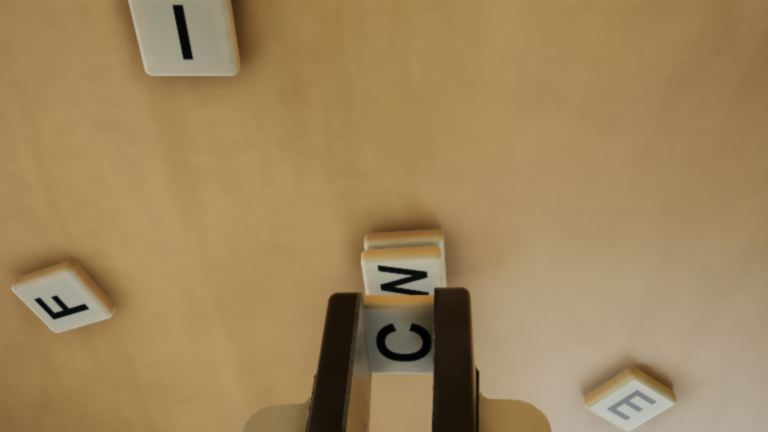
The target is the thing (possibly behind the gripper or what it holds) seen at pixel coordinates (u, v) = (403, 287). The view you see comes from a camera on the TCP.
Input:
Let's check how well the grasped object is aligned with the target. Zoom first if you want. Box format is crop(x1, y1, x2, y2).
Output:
crop(280, 190, 490, 400)
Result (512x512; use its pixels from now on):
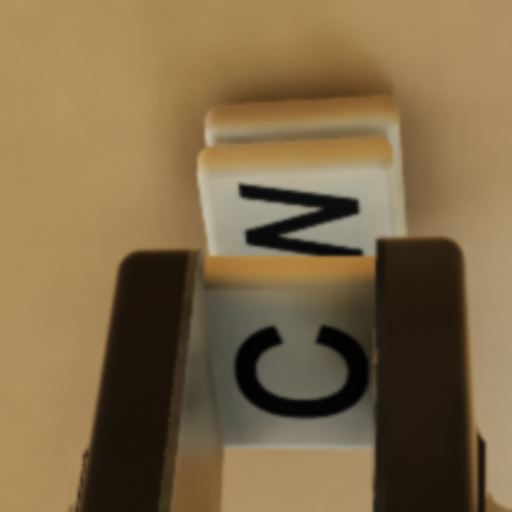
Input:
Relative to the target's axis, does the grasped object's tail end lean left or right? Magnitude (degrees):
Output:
2° left
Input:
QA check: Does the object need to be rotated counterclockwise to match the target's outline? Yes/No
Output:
Yes
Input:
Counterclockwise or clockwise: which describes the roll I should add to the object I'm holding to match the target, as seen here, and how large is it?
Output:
Counterclockwise, 2°.
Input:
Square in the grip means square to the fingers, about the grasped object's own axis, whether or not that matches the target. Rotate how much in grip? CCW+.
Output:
+2°
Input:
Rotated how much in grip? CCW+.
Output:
-2°
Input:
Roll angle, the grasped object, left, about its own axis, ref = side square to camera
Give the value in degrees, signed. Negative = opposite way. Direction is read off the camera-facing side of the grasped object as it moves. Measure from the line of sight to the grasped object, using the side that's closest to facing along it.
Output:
5
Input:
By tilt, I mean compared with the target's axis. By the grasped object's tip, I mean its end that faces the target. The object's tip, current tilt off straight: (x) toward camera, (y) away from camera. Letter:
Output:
y
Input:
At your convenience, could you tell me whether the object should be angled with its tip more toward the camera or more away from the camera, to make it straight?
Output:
Toward
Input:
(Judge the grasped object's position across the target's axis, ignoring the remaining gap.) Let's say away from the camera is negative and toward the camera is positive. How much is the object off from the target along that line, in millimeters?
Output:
+4.6 mm
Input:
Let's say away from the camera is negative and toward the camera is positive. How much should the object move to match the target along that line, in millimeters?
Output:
-4.6 mm
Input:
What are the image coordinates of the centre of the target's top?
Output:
(301, 237)
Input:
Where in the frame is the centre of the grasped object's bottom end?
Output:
(303, 339)
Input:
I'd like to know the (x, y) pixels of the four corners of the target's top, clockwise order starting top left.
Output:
(194, 170), (393, 160), (402, 300), (215, 308)
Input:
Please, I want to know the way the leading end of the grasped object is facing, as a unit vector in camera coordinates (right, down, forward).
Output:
[0.07, -0.47, 0.88]
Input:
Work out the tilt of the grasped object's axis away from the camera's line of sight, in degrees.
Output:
37
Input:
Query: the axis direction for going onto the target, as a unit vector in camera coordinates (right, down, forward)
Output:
[0.03, -0.63, 0.78]
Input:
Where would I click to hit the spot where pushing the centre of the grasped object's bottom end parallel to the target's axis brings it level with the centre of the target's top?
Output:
(304, 202)
